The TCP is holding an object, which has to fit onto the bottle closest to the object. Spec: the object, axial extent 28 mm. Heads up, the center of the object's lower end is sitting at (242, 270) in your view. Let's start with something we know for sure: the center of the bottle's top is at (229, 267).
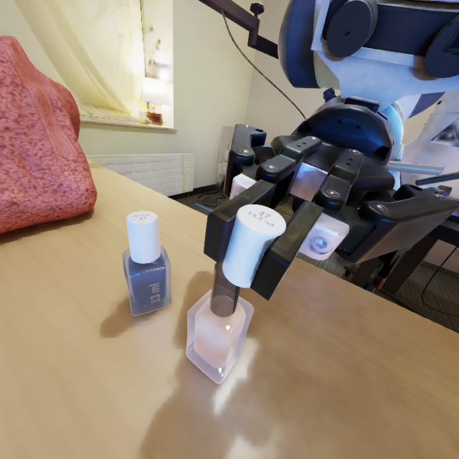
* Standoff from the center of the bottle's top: 2 mm
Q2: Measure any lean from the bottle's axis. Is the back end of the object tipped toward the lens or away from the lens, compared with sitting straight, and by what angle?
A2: Toward the lens, 9°
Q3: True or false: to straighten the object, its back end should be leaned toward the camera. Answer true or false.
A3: false
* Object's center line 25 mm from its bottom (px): (259, 223)
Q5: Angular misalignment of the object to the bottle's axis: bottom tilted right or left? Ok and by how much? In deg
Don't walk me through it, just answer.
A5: Left, 5 degrees
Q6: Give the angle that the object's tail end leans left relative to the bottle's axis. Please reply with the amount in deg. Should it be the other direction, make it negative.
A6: -5
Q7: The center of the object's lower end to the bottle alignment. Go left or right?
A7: Left
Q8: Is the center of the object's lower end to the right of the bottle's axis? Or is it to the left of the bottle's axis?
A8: Right
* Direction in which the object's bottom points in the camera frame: [-0.19, 0.76, 0.62]
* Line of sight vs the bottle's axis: 50 degrees
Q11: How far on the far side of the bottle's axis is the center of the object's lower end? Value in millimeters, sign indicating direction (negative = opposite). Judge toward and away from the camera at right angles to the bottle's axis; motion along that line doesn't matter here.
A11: -2
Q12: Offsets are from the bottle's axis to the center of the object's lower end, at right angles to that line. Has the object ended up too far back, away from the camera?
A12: No
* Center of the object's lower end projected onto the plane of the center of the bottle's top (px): (241, 273)
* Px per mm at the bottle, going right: 2.3
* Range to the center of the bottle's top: 8.3 cm
